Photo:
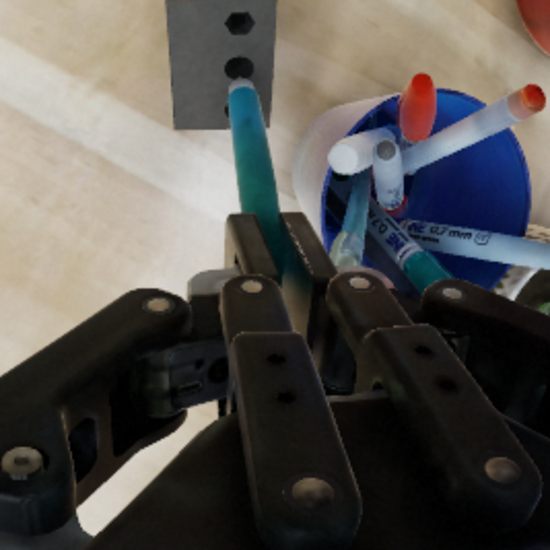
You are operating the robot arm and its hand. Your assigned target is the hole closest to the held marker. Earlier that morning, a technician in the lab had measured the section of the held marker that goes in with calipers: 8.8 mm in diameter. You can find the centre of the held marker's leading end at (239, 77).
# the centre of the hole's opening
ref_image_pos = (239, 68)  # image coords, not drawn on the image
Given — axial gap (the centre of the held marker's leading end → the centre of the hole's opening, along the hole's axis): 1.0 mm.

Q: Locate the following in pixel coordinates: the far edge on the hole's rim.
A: (240, 80)

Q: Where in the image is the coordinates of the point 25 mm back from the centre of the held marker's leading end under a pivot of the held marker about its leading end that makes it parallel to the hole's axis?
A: (244, 124)

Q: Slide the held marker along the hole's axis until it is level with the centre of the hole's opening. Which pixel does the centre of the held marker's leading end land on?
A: (239, 76)

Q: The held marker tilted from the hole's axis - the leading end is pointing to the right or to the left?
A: Left

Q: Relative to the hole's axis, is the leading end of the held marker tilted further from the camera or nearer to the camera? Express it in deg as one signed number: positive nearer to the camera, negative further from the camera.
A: -6.9

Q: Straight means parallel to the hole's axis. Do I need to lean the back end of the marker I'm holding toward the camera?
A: No.

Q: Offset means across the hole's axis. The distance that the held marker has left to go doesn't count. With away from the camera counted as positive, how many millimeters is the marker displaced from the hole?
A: 3.2 mm
